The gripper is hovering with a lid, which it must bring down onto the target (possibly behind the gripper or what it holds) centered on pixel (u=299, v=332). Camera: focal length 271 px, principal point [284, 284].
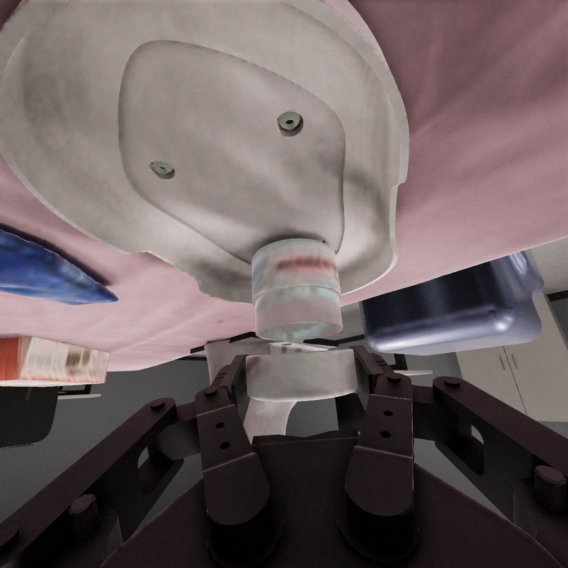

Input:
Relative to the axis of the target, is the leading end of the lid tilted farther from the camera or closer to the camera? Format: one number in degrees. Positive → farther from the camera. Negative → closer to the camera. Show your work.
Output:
If it were straight, the lid would be seen about 83° from end-on
It's seen about 91° from end-on
Its tail end leans 91 - 83 = 8° farther from the camera, so its leading end points closer to the camera
Answer: -8

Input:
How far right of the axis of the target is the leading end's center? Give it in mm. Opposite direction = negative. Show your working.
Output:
Leading end at [299, 352], target at [299, 332]
Gap along the axis ≈ 9.6 mm
Pushed straight on, it lands at [297, 334]
Its miss has a component of 1.5 px left
Scale that way ≈ 1.88 px/mm
Offset = 1.5 / 1.88 = 0.8 mm
Answer: -0.8

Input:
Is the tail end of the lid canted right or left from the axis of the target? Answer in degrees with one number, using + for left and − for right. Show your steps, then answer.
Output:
Leading end at [299, 352]
10 mm back along its center line: [300, 372]
If it were straight, that would be at [300, 372]
The difference has a component of 0.0 px right
At about 1.94 px/mm, that's 0.0 / 1.94 = 0.0 mm
Its tail end leans asin(0.0 / 10) = 0° that way
Answer: 0
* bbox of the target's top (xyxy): [256, 322, 342, 340]
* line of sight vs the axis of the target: 79°
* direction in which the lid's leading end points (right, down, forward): [-0.07, -0.97, 0.23]
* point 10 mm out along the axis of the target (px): [300, 352]
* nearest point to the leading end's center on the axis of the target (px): [300, 351]
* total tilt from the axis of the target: 8°
